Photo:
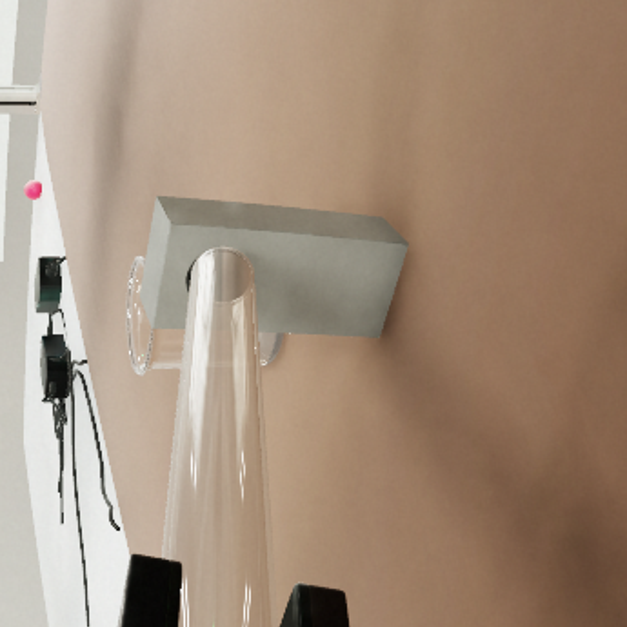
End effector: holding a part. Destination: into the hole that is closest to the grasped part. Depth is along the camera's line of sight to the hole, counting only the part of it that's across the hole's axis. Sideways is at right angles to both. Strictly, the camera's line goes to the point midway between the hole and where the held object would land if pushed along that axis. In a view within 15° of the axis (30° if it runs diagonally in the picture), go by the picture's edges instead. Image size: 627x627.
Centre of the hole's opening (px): [218, 278]
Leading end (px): [222, 276]
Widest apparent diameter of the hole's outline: 67 px
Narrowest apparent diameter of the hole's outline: 56 px
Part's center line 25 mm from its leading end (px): [222, 309]
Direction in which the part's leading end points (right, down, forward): [-0.02, -0.54, 0.84]
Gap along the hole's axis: 2.7 mm
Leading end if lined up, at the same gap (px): [220, 282]
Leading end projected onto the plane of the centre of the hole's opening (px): [220, 271]
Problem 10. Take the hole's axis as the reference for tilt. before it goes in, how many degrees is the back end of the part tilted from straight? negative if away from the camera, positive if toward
+13°
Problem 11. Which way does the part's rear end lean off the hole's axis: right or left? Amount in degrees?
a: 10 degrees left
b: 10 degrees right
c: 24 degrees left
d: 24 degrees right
a
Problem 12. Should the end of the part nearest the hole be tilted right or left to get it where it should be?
left
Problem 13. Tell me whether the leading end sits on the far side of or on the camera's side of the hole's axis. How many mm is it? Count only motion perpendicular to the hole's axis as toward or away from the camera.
1.5 mm to the camera's side
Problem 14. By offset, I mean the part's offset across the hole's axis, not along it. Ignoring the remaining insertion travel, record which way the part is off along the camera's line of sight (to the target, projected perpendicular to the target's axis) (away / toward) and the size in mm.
Toward, 1.5 mm
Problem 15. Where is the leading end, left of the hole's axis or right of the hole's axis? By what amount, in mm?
1.4 mm right
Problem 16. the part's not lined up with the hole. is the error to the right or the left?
to the right
